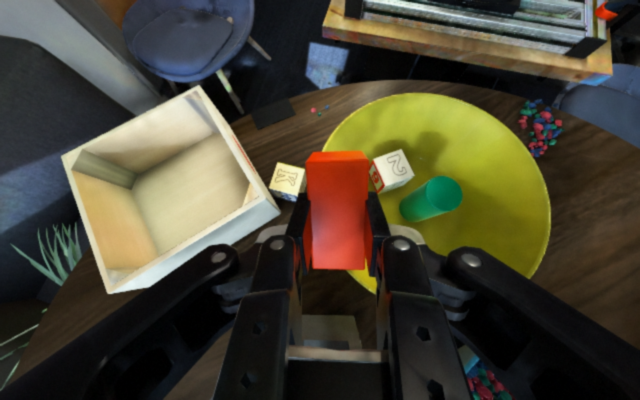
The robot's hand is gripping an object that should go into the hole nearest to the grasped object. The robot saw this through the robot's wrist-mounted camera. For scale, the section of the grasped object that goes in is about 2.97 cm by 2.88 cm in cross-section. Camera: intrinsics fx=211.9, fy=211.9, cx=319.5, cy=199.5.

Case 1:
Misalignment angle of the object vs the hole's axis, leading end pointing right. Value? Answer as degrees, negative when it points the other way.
1
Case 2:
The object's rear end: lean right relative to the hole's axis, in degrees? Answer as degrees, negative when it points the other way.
-1
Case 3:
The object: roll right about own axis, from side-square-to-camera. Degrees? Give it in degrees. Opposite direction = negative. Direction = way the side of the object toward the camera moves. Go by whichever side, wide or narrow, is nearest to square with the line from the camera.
0
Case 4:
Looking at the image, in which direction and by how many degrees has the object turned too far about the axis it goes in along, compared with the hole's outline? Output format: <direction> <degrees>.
clockwise 4
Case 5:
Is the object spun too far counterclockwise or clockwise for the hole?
Clockwise
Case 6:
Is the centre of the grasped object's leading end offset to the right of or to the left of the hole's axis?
right
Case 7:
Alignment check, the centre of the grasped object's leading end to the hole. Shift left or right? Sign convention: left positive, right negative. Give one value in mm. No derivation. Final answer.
7.6
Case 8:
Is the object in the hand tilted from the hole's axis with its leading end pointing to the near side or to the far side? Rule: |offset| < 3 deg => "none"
far side
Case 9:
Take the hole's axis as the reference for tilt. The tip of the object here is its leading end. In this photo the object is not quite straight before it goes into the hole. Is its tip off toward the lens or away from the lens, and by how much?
Away from the lens, 23°
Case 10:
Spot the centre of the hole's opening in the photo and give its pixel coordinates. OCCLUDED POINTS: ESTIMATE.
[325, 356]
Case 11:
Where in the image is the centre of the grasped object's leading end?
[338, 254]
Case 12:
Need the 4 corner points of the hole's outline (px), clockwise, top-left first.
[302, 339], [348, 340], [354, 377], [296, 375]
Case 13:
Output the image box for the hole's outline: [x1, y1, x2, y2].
[296, 339, 354, 377]
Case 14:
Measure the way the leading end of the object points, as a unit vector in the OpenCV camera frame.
[0.04, 0.93, 0.35]
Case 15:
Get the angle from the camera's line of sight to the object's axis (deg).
55 deg
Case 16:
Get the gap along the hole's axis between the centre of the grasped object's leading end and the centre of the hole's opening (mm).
60.1 mm
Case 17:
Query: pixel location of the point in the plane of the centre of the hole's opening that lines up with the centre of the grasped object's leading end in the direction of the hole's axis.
[338, 356]
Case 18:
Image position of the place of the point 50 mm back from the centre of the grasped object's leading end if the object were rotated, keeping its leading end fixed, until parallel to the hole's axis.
[338, 172]
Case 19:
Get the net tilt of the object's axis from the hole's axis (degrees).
23 deg
